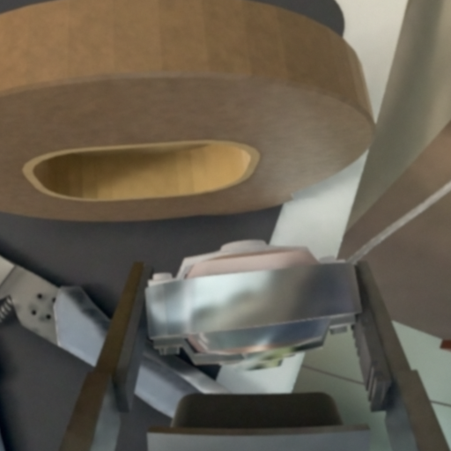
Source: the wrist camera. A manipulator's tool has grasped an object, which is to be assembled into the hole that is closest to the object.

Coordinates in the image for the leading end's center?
(243, 244)
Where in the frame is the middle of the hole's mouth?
(142, 175)
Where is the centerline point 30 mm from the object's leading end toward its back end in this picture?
(255, 341)
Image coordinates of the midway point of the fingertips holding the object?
(250, 281)
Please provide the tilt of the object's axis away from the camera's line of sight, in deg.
80°
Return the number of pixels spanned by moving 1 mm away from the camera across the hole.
0.9
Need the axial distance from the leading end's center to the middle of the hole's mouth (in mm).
23.5 mm
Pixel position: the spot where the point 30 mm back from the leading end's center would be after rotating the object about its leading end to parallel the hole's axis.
(256, 341)
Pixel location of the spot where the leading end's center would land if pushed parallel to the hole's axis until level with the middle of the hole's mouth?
(233, 171)
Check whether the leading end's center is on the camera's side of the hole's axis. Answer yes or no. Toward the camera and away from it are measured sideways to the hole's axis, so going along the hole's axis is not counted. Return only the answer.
No
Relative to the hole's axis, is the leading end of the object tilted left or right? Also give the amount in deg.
Right, 1°
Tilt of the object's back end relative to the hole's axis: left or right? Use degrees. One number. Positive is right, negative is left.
-1
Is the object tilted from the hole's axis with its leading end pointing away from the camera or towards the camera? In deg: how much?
Away, 2°
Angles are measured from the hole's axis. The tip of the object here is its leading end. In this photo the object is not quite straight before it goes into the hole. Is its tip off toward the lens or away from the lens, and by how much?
Away from the lens, 2°
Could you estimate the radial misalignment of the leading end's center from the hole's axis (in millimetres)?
28.5 mm
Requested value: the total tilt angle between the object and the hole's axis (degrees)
2°
